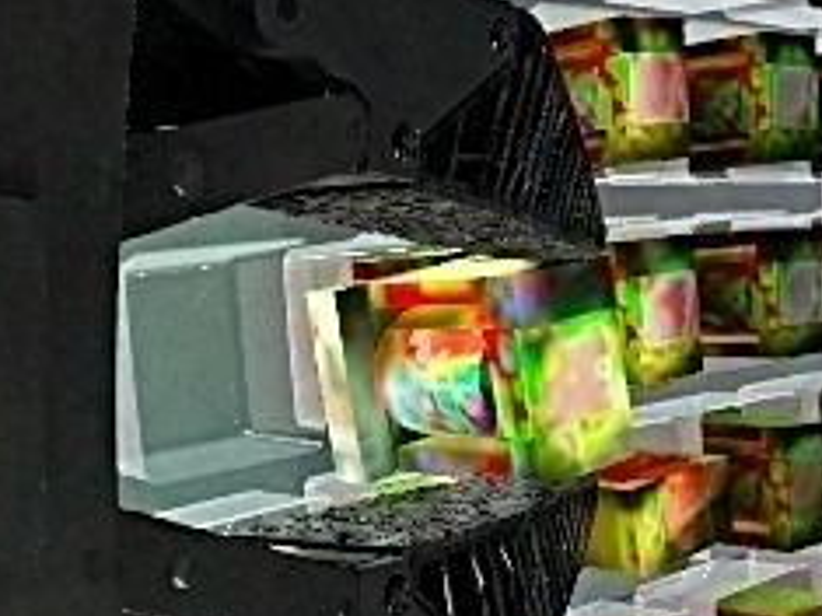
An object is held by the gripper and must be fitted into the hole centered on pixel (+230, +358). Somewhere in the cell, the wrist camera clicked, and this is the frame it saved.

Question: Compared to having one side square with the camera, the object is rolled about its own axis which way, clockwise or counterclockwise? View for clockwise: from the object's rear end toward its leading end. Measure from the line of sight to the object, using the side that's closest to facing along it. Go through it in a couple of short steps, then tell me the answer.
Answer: Across its leading end, its midline runs from (377, 292) to (400, 434)
Square to the camera, that would run from (391, 290) to (386, 437)
So it's rolled about 14° counterclockwise
Answer: Counterclockwise

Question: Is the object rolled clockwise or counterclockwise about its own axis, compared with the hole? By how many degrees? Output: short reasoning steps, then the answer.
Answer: Across its leading end, its midline runs from (377, 292) to (400, 434)
Matched to the hole, that would run from (383, 291) to (394, 436)
So it's rolled about 5° counterclockwise
Answer: 5° counterclockwise

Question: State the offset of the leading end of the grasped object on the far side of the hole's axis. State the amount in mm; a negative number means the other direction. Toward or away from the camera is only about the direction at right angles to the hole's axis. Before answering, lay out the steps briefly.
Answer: Leading end at (388, 363), hole at (230, 358)
Gap along the axis ≈ 20.7 mm
Pushed straight in, it lands at (331, 363)
Its miss has a component of 100.3 px away from the camera
Scale that way ≈ 4.54 px/mm
Offset = 100.3 / 4.54 = 22.1 mm
Answer: 22.1
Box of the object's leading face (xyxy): [304, 276, 465, 457]
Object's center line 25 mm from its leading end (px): (469, 366)
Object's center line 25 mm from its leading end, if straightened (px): (469, 365)
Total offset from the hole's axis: 22.1 mm
